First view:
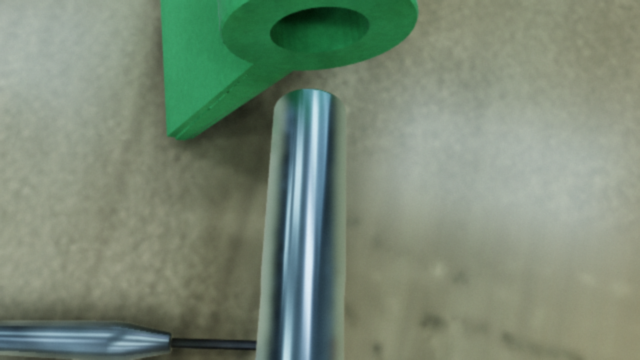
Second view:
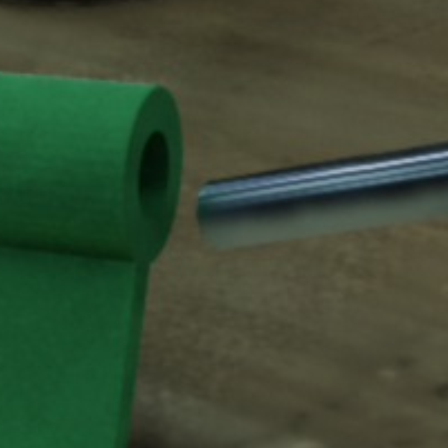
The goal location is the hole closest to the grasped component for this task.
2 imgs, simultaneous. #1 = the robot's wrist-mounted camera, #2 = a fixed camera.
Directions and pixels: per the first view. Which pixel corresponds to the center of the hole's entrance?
[319, 31]
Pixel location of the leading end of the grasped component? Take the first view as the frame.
[310, 110]
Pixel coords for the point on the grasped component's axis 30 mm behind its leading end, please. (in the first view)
[303, 299]
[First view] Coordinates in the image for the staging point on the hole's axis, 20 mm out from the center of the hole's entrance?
[334, 163]
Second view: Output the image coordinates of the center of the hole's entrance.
[154, 175]
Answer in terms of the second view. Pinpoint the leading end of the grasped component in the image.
[213, 215]
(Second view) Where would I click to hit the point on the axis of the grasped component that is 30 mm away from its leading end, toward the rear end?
[386, 188]
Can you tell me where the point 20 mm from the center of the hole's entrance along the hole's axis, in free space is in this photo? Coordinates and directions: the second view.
[276, 188]
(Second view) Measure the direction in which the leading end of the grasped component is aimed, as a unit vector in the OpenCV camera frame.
[-0.79, 0.17, 0.58]
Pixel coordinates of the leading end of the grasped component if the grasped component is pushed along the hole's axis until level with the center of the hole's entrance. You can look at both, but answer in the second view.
[151, 208]
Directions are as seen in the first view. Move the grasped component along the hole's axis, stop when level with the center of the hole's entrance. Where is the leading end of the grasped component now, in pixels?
[303, 46]
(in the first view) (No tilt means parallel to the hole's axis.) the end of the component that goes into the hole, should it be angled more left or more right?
left
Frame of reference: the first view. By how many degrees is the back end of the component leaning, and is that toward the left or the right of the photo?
6°, toward the left.
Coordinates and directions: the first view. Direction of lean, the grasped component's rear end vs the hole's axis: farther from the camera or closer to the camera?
Closer
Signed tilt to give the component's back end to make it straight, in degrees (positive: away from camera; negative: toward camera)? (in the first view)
+19°
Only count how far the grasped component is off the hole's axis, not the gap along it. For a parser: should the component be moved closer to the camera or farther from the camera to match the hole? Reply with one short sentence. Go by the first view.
It should be moved closer to the camera.
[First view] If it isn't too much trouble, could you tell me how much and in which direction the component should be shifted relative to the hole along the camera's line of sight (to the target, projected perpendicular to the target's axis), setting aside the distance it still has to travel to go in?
4 mm toward the camera
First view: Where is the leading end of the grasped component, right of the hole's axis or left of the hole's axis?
Left
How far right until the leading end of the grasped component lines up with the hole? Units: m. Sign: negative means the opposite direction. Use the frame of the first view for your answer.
0.003
